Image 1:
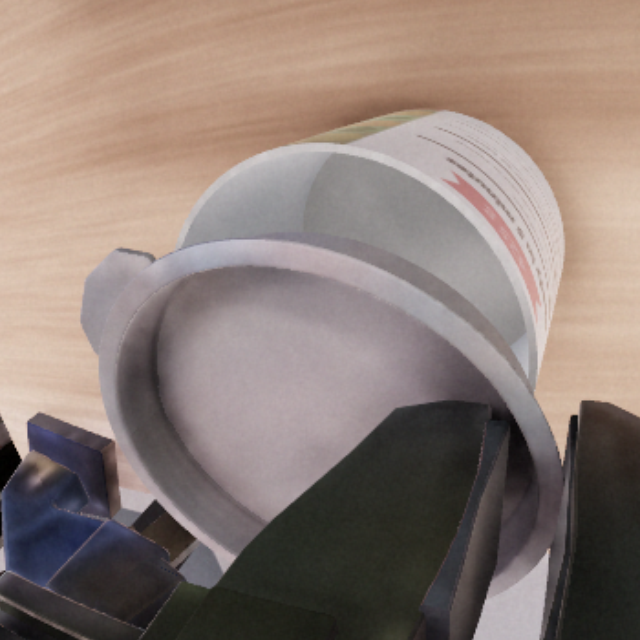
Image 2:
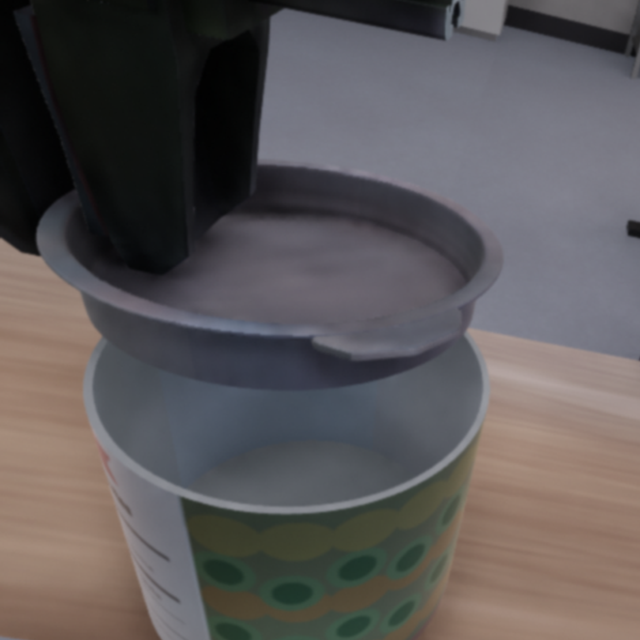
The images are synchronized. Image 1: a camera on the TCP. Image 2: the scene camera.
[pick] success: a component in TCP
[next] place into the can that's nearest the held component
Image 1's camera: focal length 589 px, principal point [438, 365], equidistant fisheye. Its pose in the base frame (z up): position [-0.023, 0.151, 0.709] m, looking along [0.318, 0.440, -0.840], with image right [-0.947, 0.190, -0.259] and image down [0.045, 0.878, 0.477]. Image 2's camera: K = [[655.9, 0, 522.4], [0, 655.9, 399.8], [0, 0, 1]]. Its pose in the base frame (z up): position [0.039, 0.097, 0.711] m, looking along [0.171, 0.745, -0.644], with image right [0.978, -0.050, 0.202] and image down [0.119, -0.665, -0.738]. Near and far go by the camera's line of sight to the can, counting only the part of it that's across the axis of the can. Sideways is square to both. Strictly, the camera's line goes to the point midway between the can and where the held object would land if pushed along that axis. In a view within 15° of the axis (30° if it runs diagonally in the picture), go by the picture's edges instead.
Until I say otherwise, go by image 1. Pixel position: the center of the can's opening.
[331, 348]
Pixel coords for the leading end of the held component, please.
[333, 424]
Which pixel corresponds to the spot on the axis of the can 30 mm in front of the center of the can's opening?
[228, 467]
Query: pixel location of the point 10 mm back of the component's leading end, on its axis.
[307, 473]
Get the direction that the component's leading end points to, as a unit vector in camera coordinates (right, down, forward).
[0.21, -0.57, 0.80]
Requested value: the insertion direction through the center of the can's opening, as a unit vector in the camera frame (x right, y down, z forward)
[0.26, -0.48, 0.84]
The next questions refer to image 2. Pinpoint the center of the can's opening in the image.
[304, 364]
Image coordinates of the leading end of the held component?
[295, 286]
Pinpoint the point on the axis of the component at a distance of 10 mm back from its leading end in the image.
[293, 228]
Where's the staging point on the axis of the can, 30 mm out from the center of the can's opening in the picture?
[302, 196]
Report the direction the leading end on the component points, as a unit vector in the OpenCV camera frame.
[-0.17, 0.81, 0.56]
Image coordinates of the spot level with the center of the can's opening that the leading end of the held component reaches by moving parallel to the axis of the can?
[296, 336]
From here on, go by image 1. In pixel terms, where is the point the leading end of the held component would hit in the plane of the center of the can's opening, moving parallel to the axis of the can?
[359, 388]
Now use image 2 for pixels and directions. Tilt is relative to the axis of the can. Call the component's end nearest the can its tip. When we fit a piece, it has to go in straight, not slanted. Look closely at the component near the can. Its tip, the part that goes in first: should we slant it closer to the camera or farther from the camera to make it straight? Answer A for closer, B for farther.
B
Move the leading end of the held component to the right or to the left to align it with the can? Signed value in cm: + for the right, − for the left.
0.13
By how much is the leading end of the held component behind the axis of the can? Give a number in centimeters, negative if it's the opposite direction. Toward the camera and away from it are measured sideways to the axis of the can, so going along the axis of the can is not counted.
0.76
